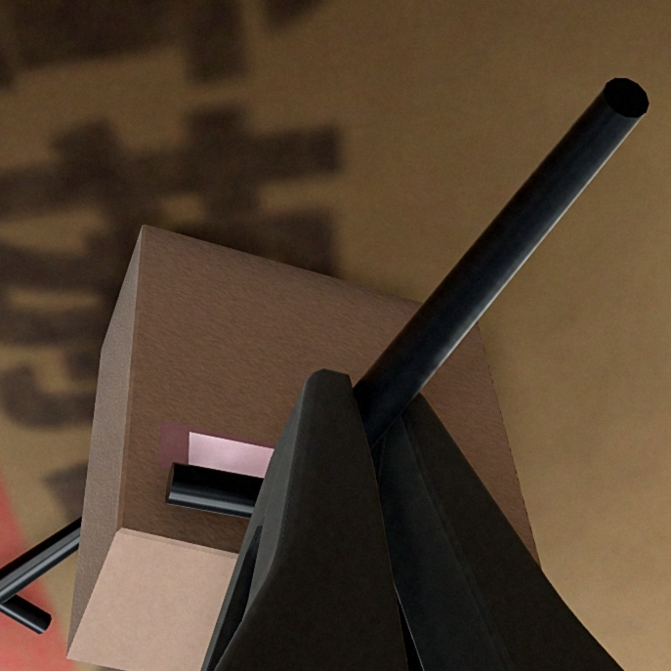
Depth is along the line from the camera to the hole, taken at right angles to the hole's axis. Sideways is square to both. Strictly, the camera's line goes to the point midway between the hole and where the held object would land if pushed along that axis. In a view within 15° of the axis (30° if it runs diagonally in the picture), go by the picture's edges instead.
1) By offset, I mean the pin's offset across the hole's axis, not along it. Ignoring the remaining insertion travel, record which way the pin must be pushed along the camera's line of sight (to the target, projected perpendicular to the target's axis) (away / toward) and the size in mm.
Away, 12 mm
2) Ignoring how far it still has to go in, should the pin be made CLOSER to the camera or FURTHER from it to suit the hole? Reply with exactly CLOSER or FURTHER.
FURTHER
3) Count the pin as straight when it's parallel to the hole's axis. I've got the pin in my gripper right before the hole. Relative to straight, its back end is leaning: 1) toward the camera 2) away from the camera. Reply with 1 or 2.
1
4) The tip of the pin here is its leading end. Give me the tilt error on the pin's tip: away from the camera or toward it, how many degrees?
Away from the camera, 24°
